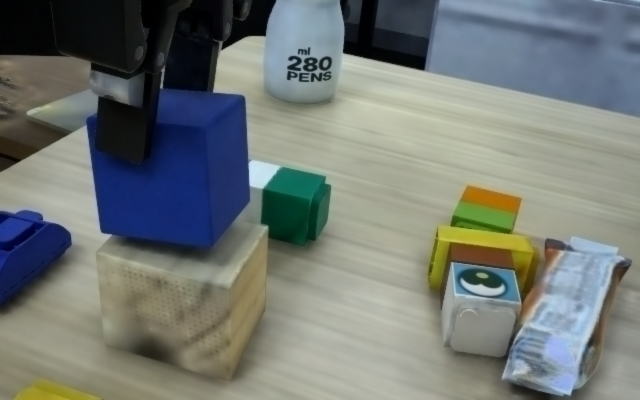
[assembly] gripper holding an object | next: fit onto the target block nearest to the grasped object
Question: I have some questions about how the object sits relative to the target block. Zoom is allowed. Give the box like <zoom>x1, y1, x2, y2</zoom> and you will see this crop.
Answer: <zoom>50, 70, 350, 370</zoom>
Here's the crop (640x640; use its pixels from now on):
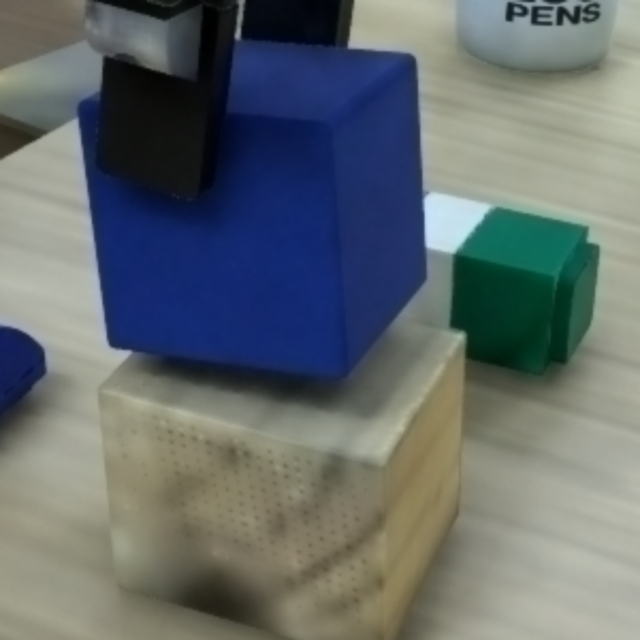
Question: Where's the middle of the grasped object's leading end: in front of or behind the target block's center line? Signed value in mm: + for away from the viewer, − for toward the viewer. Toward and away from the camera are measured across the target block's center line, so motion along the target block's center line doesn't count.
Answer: 6
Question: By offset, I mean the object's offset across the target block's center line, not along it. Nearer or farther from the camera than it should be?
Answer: farther
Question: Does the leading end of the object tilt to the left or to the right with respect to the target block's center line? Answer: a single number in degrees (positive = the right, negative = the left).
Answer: 4
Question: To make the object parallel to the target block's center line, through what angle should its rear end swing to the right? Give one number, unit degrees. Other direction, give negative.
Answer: 4
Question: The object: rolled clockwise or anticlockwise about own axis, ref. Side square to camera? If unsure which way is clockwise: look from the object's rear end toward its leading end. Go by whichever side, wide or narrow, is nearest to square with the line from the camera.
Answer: clockwise
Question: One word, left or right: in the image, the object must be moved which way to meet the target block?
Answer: right
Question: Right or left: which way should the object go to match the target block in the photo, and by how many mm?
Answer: Right, 3 mm
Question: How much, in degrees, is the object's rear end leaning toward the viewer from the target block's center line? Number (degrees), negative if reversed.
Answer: -7
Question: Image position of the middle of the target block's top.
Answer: (291, 357)
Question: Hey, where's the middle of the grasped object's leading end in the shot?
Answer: (275, 316)
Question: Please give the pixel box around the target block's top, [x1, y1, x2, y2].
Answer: [82, 267, 480, 465]
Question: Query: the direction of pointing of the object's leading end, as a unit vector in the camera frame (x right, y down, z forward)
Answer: [0.00, 0.92, 0.40]
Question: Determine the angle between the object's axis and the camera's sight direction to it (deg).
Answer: 66 degrees
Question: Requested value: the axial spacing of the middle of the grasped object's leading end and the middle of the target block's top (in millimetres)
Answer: 7 mm
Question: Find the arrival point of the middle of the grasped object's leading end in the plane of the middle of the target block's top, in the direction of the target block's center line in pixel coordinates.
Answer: (275, 343)
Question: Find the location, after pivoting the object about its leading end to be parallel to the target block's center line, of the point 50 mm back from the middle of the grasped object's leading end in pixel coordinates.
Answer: (275, 95)
